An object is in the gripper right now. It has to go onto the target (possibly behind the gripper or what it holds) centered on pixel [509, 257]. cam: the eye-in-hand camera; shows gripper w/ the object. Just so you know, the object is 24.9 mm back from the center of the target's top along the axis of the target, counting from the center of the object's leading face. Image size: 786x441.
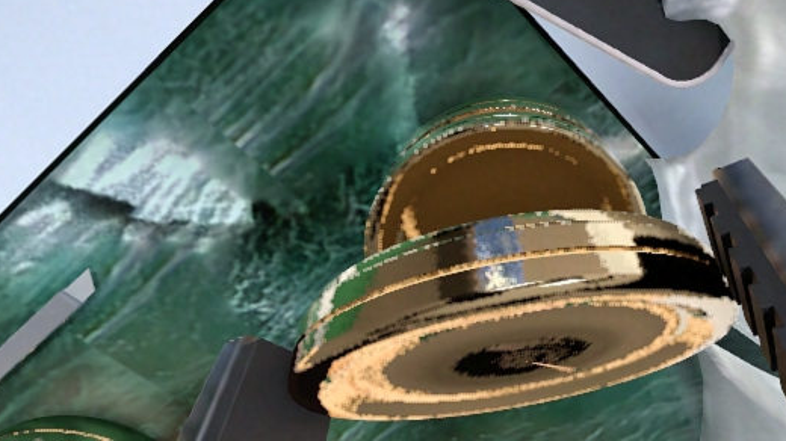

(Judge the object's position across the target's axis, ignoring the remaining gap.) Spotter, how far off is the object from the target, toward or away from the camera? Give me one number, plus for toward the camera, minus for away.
+7.6 mm
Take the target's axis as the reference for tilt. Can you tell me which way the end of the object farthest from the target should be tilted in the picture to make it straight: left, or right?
Left
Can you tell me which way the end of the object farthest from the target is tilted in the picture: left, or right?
Right
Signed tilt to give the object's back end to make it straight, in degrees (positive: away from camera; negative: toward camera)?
-29°
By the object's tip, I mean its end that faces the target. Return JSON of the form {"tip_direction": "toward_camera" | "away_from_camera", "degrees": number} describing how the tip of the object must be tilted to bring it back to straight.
{"tip_direction": "away_from_camera", "degrees": 29}
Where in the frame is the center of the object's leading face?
(515, 307)
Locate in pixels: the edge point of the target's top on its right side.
(651, 243)
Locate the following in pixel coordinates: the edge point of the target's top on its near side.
(497, 121)
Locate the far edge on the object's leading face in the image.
(515, 354)
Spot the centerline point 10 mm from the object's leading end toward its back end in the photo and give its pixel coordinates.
(524, 367)
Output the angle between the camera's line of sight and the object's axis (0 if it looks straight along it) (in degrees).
73°
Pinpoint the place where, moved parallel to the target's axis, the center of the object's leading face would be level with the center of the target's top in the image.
(508, 232)
